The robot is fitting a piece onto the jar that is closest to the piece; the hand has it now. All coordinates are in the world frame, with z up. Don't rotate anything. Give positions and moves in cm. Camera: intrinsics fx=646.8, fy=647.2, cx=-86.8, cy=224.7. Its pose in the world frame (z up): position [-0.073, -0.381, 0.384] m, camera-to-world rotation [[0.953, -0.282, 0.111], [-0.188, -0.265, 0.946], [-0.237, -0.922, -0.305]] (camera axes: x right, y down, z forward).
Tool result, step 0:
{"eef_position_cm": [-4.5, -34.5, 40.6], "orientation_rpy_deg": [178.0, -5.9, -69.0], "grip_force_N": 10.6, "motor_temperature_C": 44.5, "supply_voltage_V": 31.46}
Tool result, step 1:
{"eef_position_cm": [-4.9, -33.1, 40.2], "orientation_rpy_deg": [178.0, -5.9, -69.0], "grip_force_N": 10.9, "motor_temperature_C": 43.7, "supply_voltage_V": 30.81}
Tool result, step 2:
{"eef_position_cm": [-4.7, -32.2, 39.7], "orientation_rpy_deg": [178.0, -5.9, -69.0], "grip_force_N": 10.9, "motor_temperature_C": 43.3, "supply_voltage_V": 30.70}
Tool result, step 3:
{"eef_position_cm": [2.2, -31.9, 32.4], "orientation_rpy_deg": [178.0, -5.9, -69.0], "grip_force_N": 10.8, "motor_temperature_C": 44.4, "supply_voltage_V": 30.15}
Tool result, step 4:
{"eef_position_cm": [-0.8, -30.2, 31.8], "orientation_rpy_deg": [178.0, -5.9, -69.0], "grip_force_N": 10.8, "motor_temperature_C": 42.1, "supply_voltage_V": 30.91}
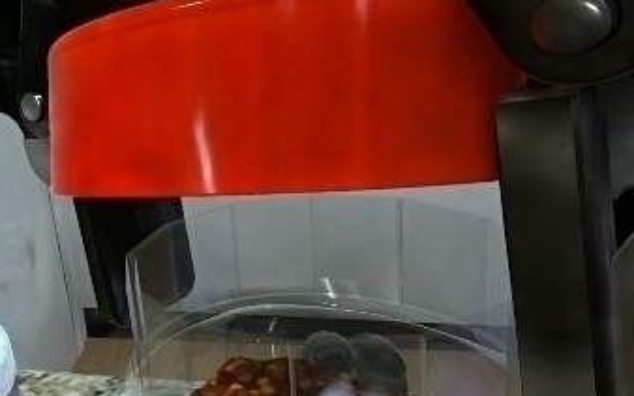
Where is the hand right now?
[-0.8, -30.2, 31.8]

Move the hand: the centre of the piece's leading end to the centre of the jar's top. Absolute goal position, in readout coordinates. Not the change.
[-0.3, -30.5, 30.7]
